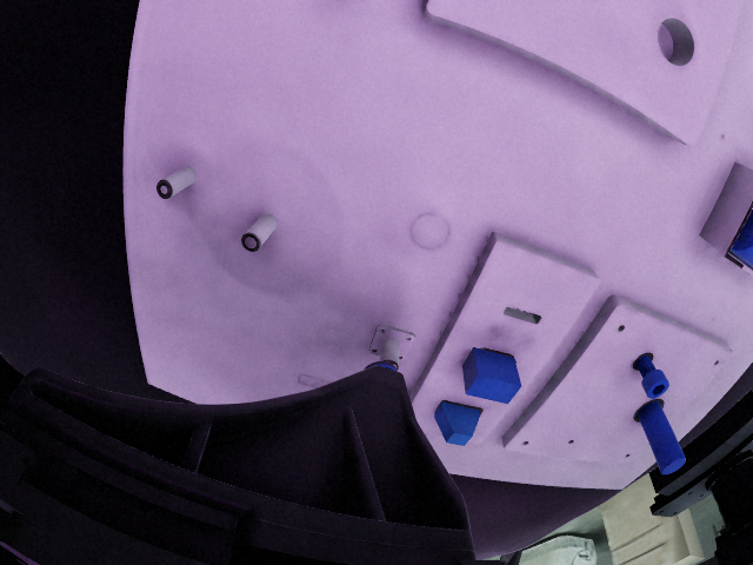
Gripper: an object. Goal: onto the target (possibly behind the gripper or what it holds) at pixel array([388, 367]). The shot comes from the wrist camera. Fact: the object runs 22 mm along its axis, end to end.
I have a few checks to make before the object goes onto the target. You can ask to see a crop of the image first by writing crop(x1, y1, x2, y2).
crop(330, 320, 450, 440)
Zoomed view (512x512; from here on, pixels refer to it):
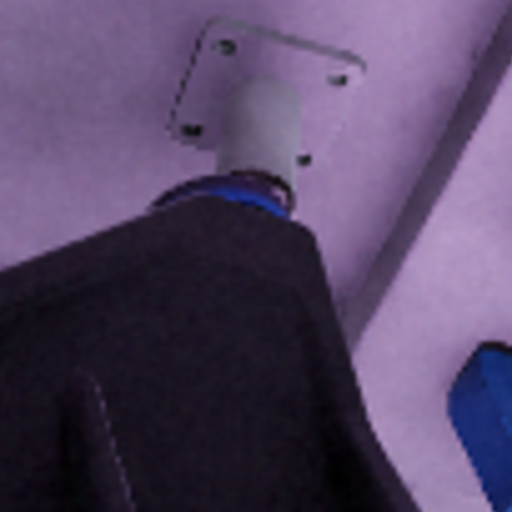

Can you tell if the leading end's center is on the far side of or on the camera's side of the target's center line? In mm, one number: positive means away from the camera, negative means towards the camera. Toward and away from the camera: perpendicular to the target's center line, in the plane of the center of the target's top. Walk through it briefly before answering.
Leading end at [215, 225], target at [252, 202]
Gap along the axis ≈ 6.7 mm
Pushed straight on, it lands at [221, 178]
Its miss has a component of 20.9 px towards the camera
Scale that way ≈ 7.14 px/mm
Offset = 20.9 / 7.14 = 2.9 mm
So: -2.9

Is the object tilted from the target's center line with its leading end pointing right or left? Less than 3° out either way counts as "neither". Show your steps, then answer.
Leading end at [215, 225]
10 mm back along its center line: [224, 303]
If it were straight, that would be at [204, 303]
The difference has a component of 19.3 px right
At about 10.99 px/mm, that's 19.3 / 10.99 = 1.8 mm
Its tail end leans asin(1.8 / 10) = 10° that way, so its leading end points left
So: left
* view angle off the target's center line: 45°
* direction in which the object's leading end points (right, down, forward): [-0.08, -0.52, 0.85]
